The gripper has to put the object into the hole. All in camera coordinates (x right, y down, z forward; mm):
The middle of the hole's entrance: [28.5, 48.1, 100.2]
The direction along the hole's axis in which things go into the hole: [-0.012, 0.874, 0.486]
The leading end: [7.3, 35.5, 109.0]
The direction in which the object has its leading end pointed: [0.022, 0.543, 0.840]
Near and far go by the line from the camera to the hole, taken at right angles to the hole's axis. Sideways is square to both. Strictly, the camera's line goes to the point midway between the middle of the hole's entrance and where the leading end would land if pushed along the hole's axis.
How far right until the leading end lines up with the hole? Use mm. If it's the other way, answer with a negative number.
24.1
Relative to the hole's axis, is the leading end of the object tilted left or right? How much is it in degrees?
Left, 5°
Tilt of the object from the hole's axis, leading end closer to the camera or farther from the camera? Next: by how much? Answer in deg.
Farther, 28°
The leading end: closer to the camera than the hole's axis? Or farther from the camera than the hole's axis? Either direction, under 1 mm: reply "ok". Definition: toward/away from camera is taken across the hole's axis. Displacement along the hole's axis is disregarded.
Farther
